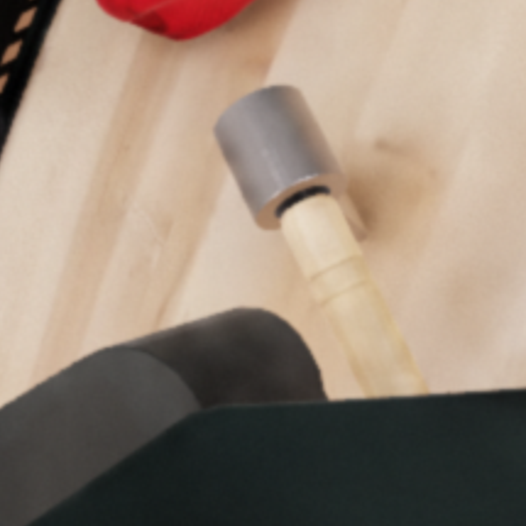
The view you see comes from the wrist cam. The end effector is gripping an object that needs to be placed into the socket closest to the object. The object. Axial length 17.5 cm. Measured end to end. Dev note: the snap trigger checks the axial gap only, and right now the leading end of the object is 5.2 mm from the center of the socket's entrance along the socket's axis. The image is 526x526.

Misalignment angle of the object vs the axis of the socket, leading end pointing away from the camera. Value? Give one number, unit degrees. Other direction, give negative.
-11
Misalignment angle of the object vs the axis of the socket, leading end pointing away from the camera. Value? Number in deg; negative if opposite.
-11
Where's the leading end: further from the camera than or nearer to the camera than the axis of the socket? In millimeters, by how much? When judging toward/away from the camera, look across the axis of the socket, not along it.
12.7 mm nearer
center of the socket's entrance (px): (302, 202)
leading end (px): (302, 203)
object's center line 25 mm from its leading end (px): (343, 284)
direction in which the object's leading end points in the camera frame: [-0.45, -0.89, 0.04]
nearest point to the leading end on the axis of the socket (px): (310, 217)
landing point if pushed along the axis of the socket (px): (294, 187)
